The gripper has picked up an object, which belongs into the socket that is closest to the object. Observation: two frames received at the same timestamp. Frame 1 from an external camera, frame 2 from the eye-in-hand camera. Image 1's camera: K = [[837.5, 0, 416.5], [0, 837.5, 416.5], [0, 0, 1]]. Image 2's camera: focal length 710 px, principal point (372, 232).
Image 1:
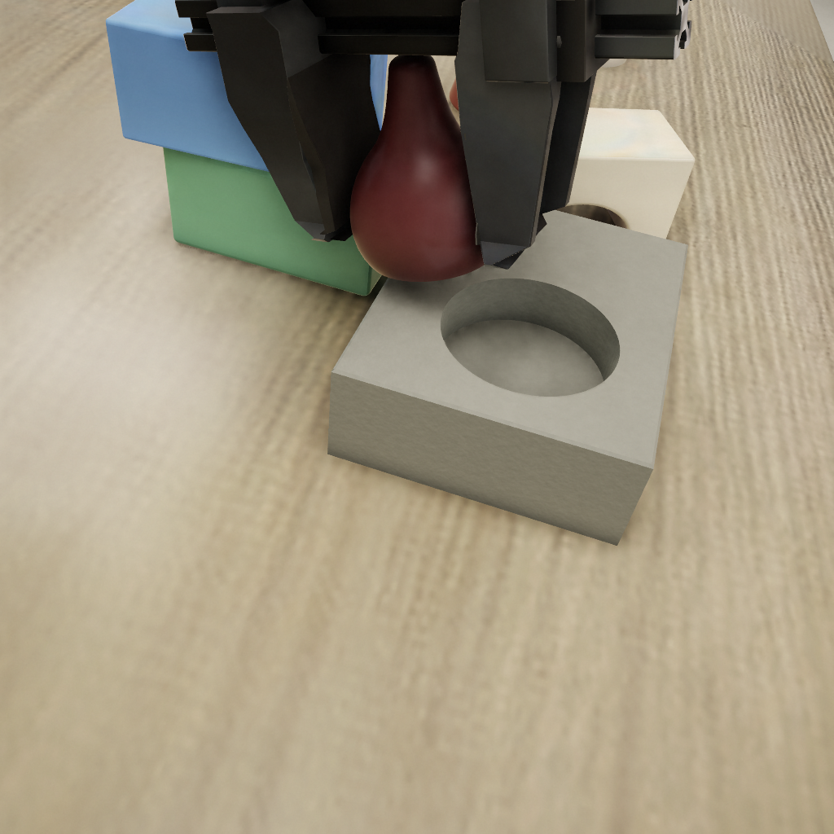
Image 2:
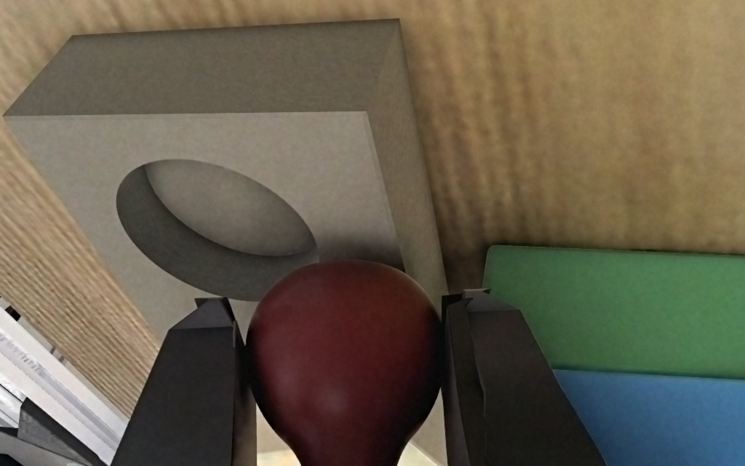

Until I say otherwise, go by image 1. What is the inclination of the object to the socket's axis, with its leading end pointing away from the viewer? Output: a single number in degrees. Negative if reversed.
-7
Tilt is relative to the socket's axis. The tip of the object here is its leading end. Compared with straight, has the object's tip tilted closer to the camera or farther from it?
Closer to the camera.
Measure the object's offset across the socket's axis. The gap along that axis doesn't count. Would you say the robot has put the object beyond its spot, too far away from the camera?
Yes
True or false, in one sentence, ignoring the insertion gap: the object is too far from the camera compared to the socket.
True, it is too far from the camera.
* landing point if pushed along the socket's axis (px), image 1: (428, 283)
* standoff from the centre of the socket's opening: 8.3 mm
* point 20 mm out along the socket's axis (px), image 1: (550, 254)
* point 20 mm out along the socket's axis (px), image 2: (174, 327)
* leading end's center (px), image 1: (432, 252)
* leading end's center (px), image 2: (344, 306)
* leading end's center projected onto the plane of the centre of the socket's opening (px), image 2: (355, 269)
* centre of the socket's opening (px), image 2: (217, 237)
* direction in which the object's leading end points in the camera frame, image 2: [-0.05, -0.78, 0.62]
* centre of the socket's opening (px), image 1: (530, 333)
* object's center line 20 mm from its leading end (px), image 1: (422, 161)
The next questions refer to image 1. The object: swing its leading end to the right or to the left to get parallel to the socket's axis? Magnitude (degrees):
14° left
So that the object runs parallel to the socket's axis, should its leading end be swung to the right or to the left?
left
